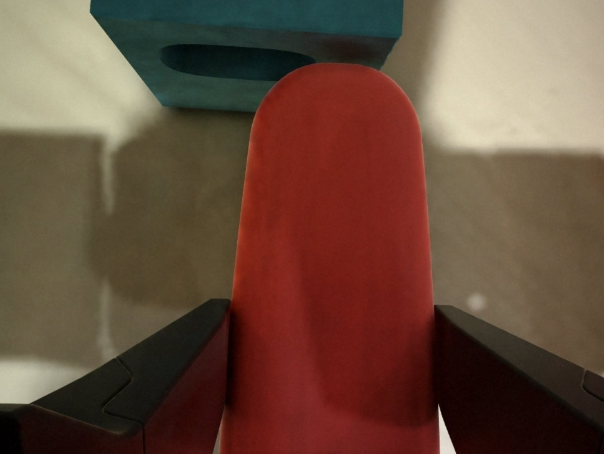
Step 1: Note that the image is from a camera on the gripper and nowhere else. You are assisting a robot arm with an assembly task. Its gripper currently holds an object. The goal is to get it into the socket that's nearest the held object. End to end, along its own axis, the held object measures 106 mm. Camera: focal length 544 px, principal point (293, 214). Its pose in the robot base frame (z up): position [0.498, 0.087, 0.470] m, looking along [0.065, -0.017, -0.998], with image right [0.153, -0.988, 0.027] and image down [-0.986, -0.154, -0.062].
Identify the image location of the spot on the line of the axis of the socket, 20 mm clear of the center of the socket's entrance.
(234, 151)
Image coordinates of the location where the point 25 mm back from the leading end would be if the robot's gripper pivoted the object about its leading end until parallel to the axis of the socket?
(330, 190)
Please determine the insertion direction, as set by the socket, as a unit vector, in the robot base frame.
[1.00, 0.10, 0.00]
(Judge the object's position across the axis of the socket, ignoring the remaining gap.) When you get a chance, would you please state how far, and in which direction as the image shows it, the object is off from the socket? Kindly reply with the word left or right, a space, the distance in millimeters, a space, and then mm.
right 21 mm
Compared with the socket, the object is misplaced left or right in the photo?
Right
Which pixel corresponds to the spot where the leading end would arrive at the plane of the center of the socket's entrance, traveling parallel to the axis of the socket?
(337, 54)
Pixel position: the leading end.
(336, 70)
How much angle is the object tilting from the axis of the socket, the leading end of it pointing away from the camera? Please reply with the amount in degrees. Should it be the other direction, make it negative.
3
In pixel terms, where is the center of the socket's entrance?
(240, 64)
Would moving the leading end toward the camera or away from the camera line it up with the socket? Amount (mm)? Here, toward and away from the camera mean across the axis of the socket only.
away, 10 mm
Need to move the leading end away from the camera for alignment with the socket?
yes
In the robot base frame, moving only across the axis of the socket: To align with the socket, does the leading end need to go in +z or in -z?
-z
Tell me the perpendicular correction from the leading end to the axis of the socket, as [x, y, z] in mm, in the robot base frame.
[-2.0, 20.9, -10.3]
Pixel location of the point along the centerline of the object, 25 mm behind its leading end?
(333, 189)
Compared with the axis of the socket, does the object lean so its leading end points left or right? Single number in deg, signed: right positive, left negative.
-1
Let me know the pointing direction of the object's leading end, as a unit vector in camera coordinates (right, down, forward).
[0.03, -0.99, 0.12]
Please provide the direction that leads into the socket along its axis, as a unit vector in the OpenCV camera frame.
[0.06, -1.00, 0.06]
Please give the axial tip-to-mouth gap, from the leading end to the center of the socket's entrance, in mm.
3 mm
